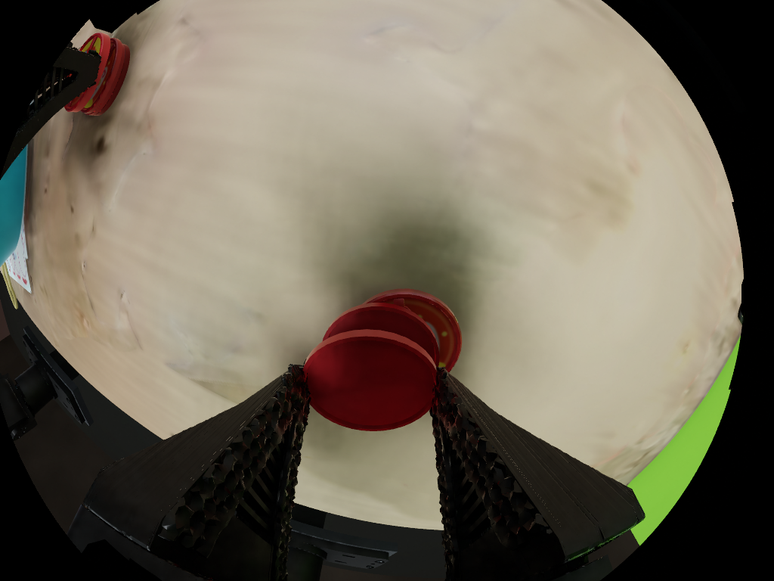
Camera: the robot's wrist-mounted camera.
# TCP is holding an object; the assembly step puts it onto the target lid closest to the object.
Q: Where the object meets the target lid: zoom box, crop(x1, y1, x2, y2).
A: crop(270, 250, 480, 460)
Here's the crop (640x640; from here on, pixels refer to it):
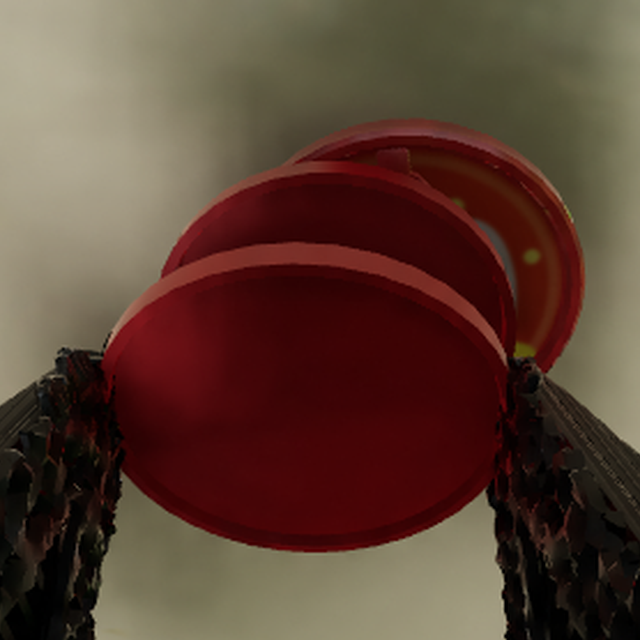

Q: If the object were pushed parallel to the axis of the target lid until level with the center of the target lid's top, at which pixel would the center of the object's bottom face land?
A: [317, 337]

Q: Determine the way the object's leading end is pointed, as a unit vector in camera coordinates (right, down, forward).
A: [-0.01, -0.45, 0.90]

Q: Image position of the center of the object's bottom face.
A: [305, 407]

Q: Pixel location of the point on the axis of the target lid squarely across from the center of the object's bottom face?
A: [324, 410]

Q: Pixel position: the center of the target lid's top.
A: [333, 339]

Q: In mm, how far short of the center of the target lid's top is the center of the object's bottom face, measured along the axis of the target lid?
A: 15.3 mm

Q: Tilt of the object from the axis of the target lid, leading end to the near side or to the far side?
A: Near side

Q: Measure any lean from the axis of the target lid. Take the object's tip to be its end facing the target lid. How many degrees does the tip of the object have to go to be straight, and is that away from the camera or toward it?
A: 6°, away from the camera

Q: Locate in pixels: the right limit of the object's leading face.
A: [506, 422]
